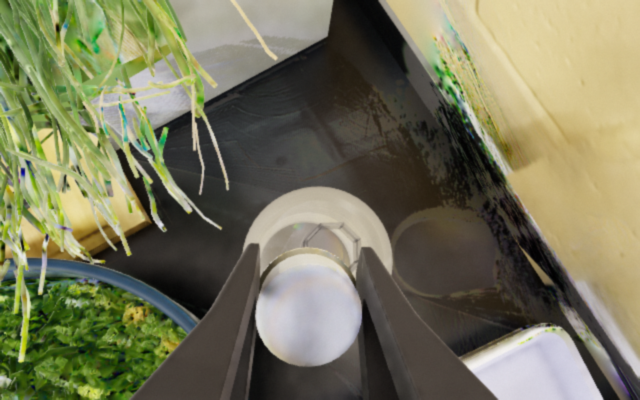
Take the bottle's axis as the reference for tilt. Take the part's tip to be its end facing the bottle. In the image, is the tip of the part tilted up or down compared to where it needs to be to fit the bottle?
up

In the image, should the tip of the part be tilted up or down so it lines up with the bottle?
down

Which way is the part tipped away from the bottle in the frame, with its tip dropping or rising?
rising

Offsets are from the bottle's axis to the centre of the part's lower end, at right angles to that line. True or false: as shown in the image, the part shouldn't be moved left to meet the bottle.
True

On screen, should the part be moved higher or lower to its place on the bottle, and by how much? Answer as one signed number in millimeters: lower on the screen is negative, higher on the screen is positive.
+17.8 mm

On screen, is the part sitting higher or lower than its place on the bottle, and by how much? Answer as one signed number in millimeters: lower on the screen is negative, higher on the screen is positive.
-17.8 mm

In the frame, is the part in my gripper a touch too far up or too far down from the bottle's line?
down
